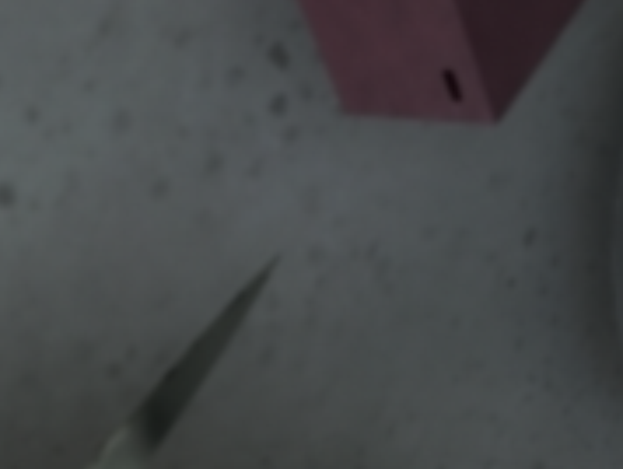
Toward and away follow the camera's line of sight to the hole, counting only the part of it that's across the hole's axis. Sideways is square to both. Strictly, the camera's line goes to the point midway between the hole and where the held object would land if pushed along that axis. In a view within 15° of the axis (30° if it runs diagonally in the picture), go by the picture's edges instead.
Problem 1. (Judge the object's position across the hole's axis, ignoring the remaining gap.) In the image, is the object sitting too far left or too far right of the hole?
Left
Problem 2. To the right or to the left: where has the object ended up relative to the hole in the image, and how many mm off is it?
To the left, 3.9 mm
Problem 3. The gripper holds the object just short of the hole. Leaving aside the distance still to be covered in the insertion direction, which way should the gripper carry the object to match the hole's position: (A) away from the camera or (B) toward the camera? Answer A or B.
B
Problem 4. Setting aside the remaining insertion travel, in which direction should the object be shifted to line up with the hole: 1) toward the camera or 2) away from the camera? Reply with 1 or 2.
1
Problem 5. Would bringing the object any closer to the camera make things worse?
No
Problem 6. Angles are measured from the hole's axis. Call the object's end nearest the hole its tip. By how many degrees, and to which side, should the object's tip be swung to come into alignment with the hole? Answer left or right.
2 degrees, right
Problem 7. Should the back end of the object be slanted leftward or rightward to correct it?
It should be slanted leftward.
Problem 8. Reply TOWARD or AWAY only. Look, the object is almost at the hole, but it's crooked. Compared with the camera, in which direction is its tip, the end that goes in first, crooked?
AWAY
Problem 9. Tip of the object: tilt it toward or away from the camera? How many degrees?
Toward, 3°
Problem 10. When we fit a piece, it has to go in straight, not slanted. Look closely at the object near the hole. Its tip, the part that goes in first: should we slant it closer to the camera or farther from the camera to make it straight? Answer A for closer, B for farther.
A
